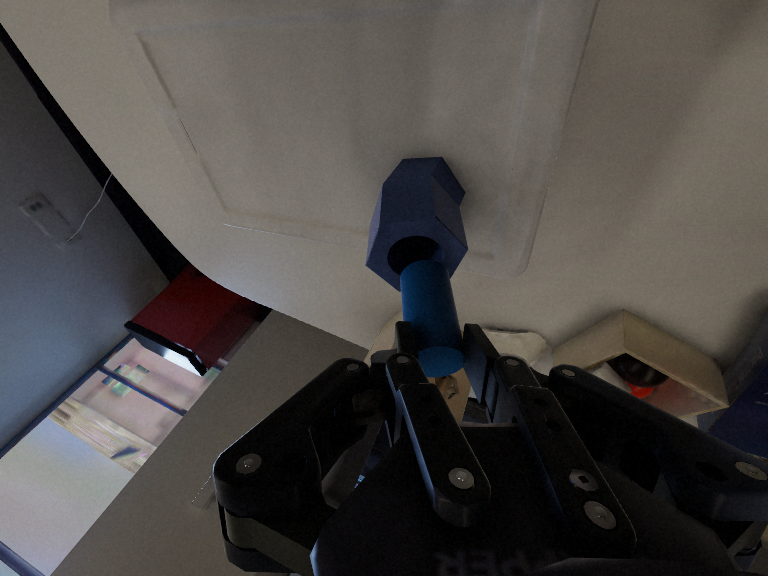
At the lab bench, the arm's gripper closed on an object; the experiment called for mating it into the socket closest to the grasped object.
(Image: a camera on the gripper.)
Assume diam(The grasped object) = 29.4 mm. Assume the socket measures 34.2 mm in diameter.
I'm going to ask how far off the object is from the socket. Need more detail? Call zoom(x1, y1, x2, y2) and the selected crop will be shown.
zoom(330, 190, 520, 380)
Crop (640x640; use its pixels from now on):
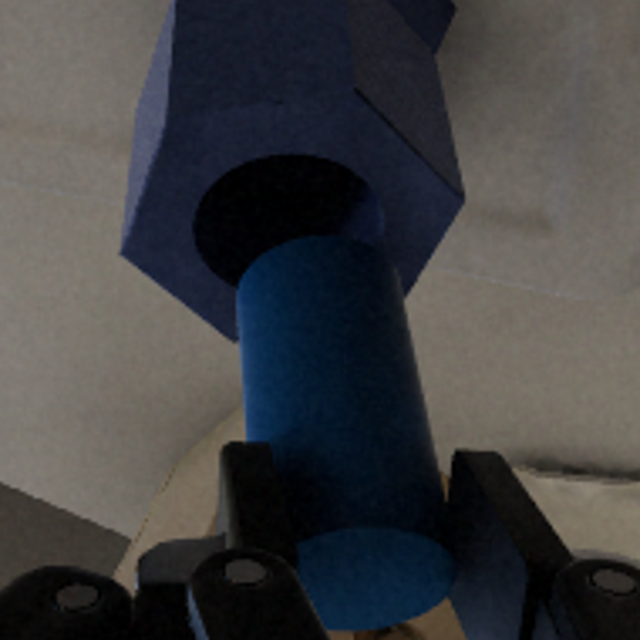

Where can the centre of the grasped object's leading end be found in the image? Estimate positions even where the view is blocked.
(317, 293)

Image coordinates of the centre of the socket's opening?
(287, 230)

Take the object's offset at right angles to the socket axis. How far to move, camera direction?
8.0 mm toward the camera.

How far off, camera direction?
8.0 mm too far from the camera.

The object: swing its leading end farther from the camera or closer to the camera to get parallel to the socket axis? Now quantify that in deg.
2° farther

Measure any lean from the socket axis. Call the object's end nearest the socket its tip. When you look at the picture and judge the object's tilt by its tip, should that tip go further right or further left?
The tip should go further right.

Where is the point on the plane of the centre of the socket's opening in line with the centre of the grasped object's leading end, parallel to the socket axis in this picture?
(315, 261)

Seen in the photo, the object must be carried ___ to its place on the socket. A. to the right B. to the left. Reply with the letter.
B

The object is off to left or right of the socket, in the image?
Right

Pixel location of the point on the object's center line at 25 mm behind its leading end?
(332, 401)
